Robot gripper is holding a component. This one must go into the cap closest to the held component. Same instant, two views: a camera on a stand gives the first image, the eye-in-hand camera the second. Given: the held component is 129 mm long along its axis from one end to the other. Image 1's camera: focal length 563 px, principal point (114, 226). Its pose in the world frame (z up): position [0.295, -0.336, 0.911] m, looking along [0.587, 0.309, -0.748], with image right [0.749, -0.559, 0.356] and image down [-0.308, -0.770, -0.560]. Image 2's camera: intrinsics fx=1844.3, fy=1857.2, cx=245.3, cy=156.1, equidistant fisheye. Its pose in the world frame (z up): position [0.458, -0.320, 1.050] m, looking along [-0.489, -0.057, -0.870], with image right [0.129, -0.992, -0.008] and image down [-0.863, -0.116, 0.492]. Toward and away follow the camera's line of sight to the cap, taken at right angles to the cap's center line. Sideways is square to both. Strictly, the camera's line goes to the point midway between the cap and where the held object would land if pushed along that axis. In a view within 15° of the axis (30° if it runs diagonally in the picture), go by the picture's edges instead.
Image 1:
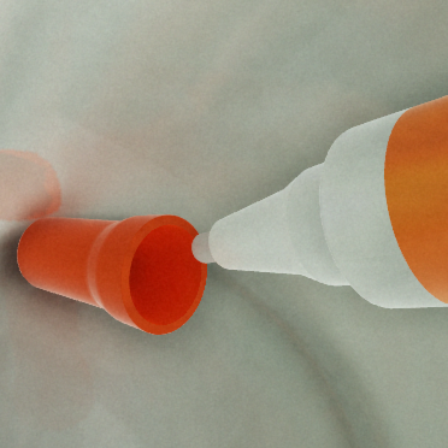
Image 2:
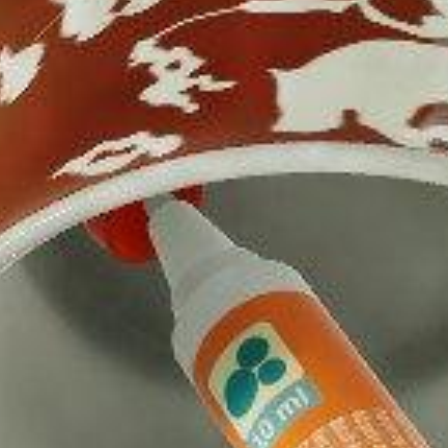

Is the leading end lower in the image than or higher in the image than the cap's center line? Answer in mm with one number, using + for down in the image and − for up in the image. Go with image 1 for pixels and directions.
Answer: -3.9
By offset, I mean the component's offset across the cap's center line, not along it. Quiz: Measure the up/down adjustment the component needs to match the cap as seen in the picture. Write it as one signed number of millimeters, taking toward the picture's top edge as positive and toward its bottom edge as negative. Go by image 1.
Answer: -3.9 mm
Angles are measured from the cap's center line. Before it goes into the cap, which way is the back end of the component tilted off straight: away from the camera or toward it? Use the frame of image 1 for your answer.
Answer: The back end is tilted 9° toward the camera.
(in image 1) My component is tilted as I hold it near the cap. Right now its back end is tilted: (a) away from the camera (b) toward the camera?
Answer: b
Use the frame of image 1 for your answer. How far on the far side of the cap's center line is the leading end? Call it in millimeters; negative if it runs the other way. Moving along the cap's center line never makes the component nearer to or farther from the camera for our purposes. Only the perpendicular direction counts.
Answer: 2.4
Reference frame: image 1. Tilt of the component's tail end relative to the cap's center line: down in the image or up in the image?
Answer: up
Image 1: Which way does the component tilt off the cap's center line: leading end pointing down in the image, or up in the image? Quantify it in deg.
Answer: down, 12°
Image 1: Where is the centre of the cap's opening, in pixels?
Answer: (167, 275)
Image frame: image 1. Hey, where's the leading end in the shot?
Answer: (199, 249)
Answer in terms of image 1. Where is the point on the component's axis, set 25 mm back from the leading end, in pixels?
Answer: (383, 214)
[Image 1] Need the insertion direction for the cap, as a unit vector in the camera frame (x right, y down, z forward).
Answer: [-0.63, -0.07, 0.77]
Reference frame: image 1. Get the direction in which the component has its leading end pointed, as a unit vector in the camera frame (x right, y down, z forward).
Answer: [-0.53, 0.16, 0.83]
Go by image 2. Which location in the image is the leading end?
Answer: (155, 197)
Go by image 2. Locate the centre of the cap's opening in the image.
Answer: (155, 210)
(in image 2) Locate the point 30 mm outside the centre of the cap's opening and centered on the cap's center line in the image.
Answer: (315, 335)
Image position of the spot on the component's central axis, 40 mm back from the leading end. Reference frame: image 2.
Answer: (301, 407)
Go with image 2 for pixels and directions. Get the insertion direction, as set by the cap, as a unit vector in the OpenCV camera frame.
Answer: [-0.63, -0.45, 0.63]
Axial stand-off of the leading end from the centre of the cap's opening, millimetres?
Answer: 2.6 mm
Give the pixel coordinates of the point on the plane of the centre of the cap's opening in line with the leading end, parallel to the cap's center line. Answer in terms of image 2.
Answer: (142, 187)
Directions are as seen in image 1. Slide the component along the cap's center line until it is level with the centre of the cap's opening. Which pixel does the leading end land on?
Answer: (184, 247)
